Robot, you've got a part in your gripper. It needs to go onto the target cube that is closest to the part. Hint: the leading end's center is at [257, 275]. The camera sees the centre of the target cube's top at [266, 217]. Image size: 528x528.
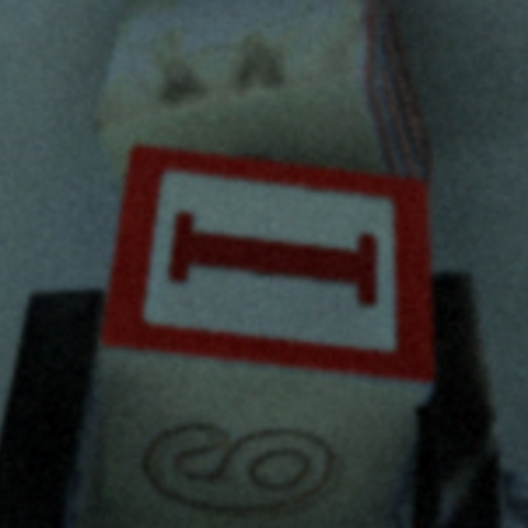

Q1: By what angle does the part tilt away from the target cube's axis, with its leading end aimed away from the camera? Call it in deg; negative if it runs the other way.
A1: -5
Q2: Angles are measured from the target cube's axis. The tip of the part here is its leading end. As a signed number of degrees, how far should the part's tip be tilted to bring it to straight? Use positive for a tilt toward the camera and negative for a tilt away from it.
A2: -5°
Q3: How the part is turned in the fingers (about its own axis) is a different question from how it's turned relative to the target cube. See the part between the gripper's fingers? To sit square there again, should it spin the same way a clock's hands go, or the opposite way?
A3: It should spin the opposite way to a clock's hands, by 9°.
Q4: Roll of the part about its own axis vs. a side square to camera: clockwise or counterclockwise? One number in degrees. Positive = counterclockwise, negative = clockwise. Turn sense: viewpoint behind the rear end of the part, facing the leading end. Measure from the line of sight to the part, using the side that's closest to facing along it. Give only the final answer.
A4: -7
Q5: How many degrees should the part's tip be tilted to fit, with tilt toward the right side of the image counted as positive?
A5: 3°
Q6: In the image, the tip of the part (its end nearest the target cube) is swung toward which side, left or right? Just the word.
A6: left
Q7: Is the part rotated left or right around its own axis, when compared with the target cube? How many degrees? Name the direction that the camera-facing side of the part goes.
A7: Right, 25°
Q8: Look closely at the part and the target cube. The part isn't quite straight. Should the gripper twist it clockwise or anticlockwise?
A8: anticlockwise
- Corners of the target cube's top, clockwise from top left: [89, 126], [368, 68], [434, 304], [175, 351]
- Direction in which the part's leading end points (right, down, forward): [0.01, -0.65, 0.76]
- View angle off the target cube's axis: 34°
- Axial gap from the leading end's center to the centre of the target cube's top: 11.0 mm
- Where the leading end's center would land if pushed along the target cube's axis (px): [265, 217]
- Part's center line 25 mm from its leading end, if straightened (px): [236, 429]
